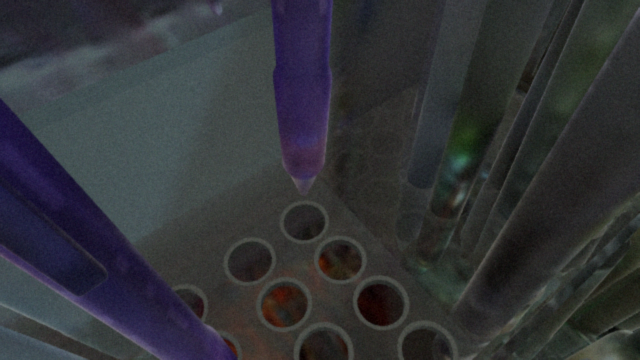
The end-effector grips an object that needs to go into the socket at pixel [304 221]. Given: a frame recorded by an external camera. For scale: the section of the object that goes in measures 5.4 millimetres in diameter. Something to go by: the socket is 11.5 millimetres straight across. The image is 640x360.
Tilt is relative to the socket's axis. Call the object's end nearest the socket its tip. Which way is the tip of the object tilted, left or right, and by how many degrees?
Left, 3 degrees
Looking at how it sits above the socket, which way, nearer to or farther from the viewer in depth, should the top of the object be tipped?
Away from the viewer
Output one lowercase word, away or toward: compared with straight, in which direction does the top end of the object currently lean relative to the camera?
toward
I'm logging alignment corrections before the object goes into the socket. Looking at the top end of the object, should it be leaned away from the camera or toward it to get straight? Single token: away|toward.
away
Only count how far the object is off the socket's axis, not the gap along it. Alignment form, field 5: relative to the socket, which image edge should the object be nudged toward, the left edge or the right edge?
Left edge
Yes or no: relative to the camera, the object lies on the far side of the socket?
Yes
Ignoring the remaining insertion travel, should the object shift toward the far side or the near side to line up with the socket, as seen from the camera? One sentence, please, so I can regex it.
It should shift toward the near side.
